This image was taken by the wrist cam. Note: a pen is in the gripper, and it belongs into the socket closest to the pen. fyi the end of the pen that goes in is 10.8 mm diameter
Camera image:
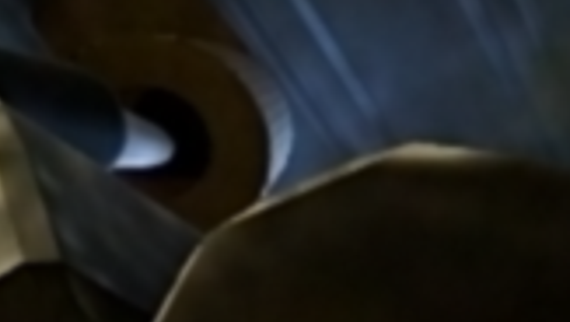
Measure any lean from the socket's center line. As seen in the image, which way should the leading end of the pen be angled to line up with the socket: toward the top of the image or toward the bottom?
top

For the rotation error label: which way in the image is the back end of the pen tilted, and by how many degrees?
Left, 14.2°

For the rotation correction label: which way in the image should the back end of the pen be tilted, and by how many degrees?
Right, 14.2°

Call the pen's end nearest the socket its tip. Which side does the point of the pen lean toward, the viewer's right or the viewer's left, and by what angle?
The viewer's right, 14.2°

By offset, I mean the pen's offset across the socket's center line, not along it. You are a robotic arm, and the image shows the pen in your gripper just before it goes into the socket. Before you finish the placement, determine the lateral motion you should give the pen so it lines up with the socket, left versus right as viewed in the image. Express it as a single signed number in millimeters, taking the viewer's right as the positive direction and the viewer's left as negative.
-1.8 mm
